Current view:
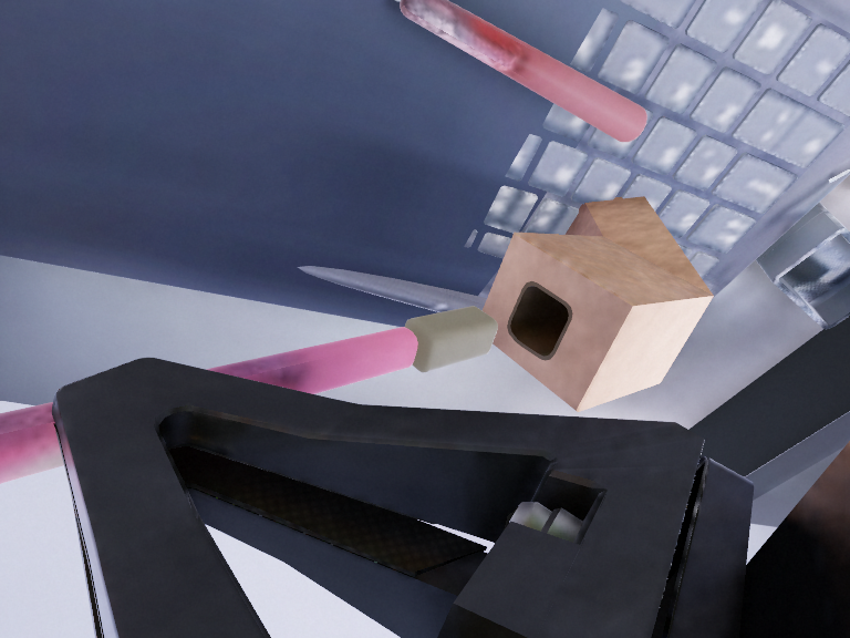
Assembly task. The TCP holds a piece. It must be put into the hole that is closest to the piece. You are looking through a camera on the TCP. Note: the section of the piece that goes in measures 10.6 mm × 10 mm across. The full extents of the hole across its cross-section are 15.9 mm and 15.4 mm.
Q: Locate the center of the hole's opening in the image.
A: (537, 321)
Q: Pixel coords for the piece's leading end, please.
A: (480, 329)
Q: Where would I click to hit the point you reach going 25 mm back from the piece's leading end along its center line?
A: (406, 349)
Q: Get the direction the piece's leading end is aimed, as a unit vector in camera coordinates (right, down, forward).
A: [0.72, -0.16, 0.68]
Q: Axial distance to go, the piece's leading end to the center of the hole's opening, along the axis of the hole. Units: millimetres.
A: 19.4 mm
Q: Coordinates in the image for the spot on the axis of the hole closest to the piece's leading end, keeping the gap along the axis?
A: (490, 327)
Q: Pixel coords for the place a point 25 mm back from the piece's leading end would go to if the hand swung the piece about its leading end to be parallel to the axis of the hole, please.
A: (404, 339)
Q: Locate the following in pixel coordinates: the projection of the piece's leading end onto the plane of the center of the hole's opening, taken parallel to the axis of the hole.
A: (528, 323)
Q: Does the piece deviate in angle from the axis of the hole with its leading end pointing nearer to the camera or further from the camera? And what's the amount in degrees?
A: 0°
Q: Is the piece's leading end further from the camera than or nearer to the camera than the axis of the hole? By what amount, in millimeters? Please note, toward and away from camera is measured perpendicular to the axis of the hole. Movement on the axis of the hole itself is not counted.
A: 3.2 mm further
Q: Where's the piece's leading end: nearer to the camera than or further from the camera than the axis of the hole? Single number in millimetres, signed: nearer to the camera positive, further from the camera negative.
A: -3.2
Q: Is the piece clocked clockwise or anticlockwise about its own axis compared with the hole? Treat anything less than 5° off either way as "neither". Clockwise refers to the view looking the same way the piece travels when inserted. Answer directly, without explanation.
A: neither
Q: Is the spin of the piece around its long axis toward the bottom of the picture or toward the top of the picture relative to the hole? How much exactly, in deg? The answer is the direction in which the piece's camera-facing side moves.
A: 1° up
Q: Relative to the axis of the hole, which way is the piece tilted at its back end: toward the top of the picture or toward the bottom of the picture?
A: Down
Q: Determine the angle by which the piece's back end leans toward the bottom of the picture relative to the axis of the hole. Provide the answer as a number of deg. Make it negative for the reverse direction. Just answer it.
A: 5
